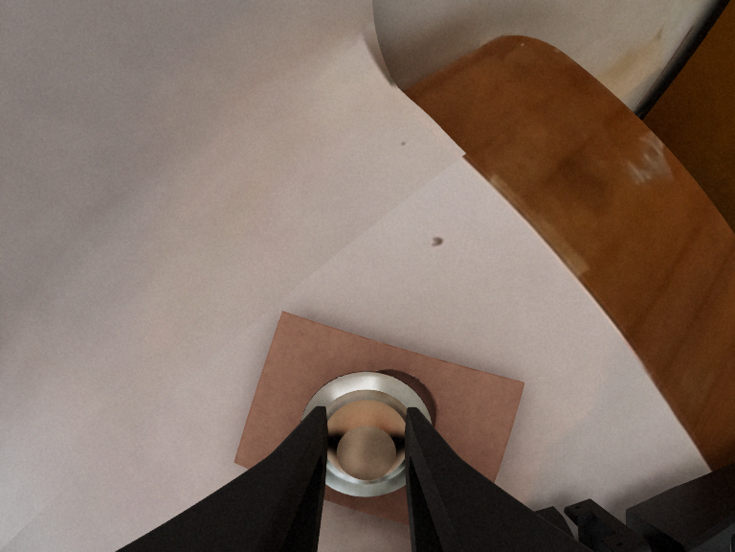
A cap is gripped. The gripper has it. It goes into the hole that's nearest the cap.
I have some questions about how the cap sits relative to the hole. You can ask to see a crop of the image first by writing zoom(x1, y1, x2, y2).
zoom(240, 302, 490, 552)
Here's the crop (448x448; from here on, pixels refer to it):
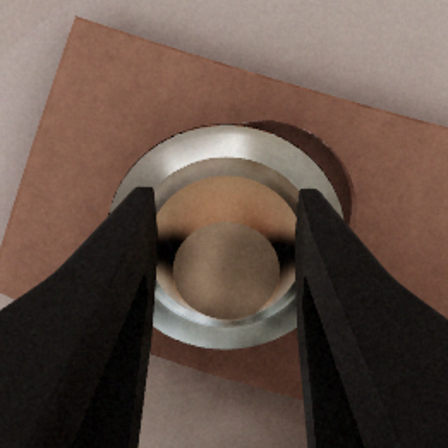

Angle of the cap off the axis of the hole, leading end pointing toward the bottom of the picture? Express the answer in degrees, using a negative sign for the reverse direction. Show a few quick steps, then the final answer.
Leading end at [225, 239]
20 mm back along its center line: [226, 271]
If it were straight, that would be at [216, 259]
The difference has a component of 12.5 px toward the bottom of the picture
At about 5.86 px/mm, that's 12.5 / 5.86 = 2.1 mm
Its rear end leans asin(2.1 / 20) = 6° that way, so its leading end points toward the top of the picture
So: -6

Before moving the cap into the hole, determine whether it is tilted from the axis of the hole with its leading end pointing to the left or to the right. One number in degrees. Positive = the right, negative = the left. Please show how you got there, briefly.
Leading end at [225, 239]
20 mm back along its center line: [226, 271]
If it were straight, that would be at [216, 259]
The difference has a component of 10.1 px to the right
At about 6.19 px/mm, that's 10.1 / 6.19 = 1.6 mm
Its rear end leans asin(1.6 / 20) = 5° that way, so its leading end points to the left
So: -5

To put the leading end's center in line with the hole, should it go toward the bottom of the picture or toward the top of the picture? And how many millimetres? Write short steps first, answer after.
Leading end at [225, 239], hole at [263, 212]
Gap along the axis ≈ 39.3 mm
Pushed straight in, it lands at [238, 214]
Its miss has a component of 1.7 px toward the bottom of the picture
Scale that way ≈ 3.89 px/mm
Offset = 1.7 / 3.89 = 0.4 mm
So: 0.4 mm up
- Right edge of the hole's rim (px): [357, 210]
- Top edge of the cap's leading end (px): [225, 123]
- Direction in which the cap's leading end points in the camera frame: [-0.01, 0.16, 0.99]
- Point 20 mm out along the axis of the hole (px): [261, 223]
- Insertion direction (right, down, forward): [0.07, 0.26, 0.96]
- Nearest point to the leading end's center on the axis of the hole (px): [258, 237]
